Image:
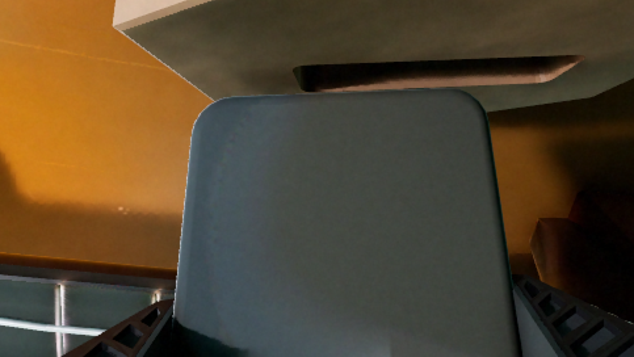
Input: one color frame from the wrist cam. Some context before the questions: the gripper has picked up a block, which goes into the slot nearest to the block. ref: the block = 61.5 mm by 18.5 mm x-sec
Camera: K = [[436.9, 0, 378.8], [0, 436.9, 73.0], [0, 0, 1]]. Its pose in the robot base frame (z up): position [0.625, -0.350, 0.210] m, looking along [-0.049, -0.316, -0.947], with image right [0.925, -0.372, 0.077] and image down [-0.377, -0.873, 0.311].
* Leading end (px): (343, 101)
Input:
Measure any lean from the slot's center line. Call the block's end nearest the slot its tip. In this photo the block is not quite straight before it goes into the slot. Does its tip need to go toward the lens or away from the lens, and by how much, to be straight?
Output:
Toward the lens, 4.3°
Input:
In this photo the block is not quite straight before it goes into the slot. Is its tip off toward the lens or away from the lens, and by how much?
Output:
Away from the lens, 4.3°
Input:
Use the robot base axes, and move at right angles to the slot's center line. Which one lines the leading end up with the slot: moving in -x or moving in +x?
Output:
+x
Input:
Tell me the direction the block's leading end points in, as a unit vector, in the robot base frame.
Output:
[0.28, 0.72, -0.63]
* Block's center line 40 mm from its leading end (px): (348, 297)
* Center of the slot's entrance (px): (435, 75)
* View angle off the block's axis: 72.6 deg
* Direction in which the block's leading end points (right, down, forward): [-0.05, -0.93, 0.36]
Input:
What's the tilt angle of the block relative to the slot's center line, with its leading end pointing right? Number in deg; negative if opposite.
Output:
0.0
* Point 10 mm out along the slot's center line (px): (439, 115)
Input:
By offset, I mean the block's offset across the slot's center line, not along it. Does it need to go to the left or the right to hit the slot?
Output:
right
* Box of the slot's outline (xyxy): [290, 54, 592, 92]
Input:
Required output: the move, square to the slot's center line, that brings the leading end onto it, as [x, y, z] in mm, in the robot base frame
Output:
[20.3, -9.7, -2.6]
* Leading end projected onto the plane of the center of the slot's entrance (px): (342, 75)
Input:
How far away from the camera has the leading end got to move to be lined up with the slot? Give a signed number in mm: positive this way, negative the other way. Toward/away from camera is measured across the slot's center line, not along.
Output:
5.3
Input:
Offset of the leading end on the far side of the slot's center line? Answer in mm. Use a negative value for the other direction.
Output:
-5.3
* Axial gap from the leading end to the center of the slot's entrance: 6.2 mm
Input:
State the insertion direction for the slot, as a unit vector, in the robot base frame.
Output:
[0.29, 0.77, -0.57]
